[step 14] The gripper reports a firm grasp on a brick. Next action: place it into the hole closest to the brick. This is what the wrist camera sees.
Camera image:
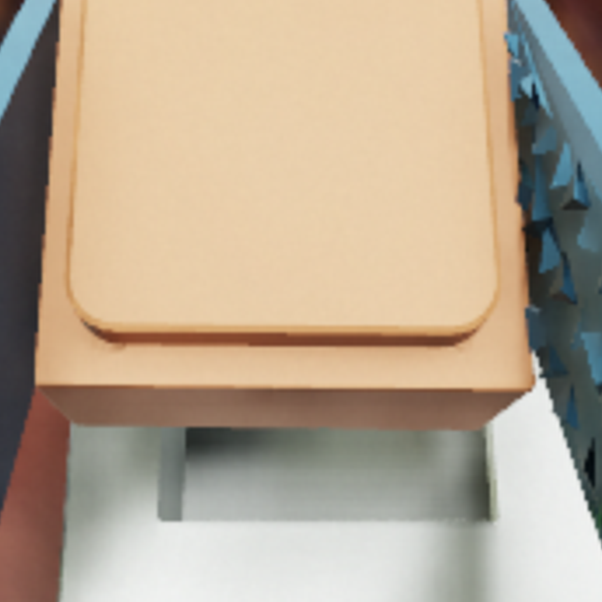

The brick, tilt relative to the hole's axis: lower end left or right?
left

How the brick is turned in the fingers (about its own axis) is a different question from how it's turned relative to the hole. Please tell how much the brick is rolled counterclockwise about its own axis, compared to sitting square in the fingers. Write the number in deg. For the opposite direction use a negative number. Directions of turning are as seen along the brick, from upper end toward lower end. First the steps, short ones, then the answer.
Across its lower end, its midline runs from (81, 227) to (470, 230)
Square in the fingers, that would run from (81, 227) to (470, 231)
So it's rolled about 0°
Answer: 0

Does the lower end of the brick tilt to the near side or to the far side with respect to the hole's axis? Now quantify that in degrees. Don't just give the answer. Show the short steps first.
If it were straight, the brick would be seen about 22° from end-on
It's seen about 16° from end-on
Its upper end leans 22 - 16 = 6° to the near side, so its lower end points to the far side
Answer: 6° to the far side

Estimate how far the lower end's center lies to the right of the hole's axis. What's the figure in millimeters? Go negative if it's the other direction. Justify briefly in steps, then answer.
Lower end at (275, 229), hole at (322, 354)
Gap along the axis ≈ 36.9 mm
Pushed straight in, it lands at (314, 352)
Its miss has a component of 6.5 px left
Scale that way ≈ 9.24 px/mm
Offset = 6.5 / 9.24 = 0.7 mm
Answer: -0.7

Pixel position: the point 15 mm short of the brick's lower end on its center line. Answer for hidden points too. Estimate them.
(278, 169)

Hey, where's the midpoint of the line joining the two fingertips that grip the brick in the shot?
(277, 93)

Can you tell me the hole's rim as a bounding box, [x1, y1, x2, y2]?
[157, 198, 499, 522]

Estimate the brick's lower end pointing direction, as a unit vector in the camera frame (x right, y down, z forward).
[0.03, 0.36, 0.93]

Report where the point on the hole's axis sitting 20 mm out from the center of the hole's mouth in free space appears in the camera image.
(304, 296)

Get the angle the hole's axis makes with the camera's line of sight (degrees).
16

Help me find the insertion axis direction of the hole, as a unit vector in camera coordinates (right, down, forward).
[0.16, 0.44, 0.88]

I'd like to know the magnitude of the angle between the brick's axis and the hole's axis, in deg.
9
